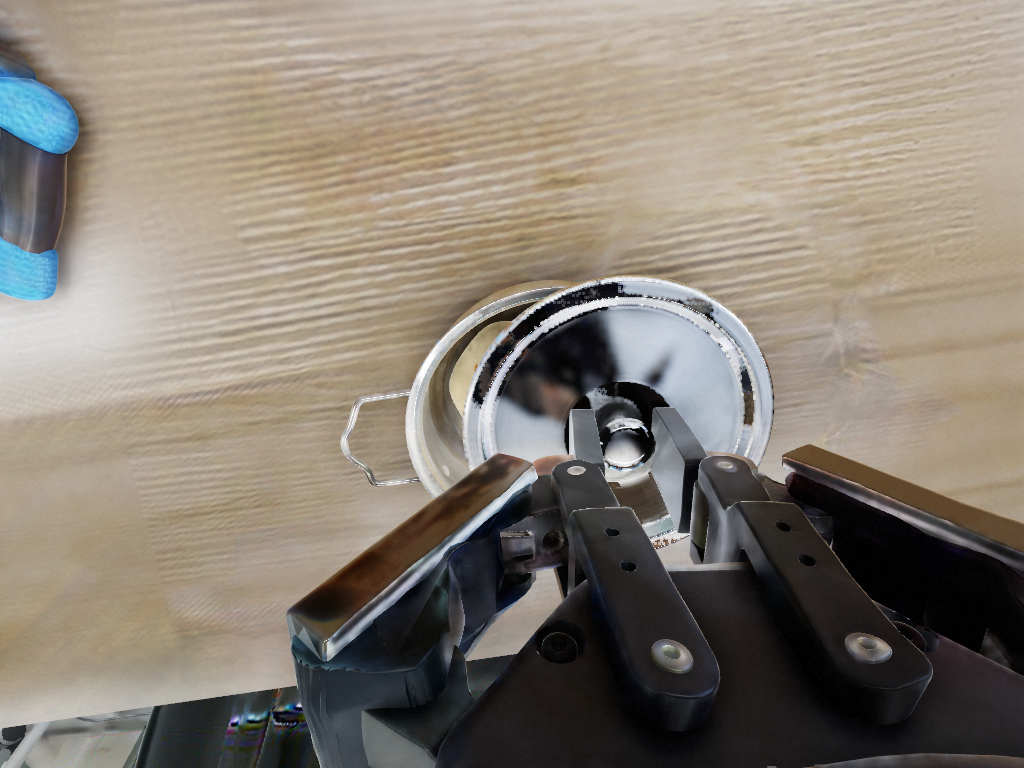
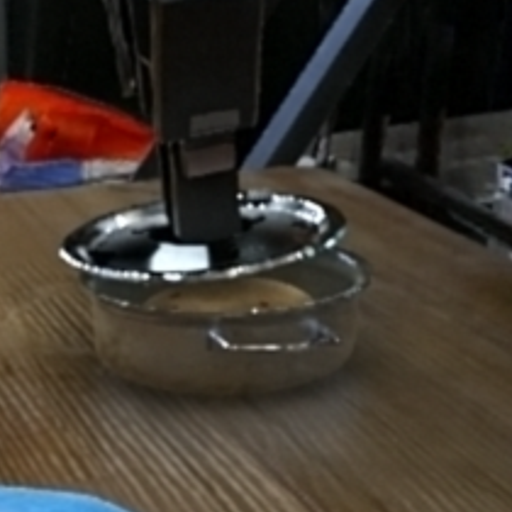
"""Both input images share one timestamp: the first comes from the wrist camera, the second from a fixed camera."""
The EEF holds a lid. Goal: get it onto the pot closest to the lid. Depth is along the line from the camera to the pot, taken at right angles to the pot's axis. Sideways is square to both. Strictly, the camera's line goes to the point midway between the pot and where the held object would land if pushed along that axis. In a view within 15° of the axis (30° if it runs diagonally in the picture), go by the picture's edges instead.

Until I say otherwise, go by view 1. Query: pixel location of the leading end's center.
[616, 427]
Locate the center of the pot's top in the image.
[555, 430]
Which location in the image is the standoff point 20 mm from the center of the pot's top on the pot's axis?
[564, 465]
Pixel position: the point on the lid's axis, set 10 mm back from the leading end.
[623, 442]
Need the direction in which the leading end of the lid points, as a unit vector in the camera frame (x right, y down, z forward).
[-0.03, -0.37, 0.93]
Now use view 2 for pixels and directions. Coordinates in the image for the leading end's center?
[201, 241]
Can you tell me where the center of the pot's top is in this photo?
[223, 271]
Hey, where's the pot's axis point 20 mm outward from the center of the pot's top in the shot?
[224, 213]
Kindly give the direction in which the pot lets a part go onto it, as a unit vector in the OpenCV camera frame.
[0.07, 0.92, 0.39]
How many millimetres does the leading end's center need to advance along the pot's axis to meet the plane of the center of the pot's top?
6.1 mm
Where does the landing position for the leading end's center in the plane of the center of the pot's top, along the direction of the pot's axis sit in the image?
[201, 258]
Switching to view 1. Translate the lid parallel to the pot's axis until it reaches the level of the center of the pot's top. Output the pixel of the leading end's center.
[612, 417]
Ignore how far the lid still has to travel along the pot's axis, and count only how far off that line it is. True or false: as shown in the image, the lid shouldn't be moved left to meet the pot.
False
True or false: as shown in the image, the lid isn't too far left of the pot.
True
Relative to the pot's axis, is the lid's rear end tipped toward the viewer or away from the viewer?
toward
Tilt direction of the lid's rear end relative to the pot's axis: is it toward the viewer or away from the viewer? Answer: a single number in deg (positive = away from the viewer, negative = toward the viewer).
-4.9
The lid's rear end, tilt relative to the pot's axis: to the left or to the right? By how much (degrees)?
0.2° left
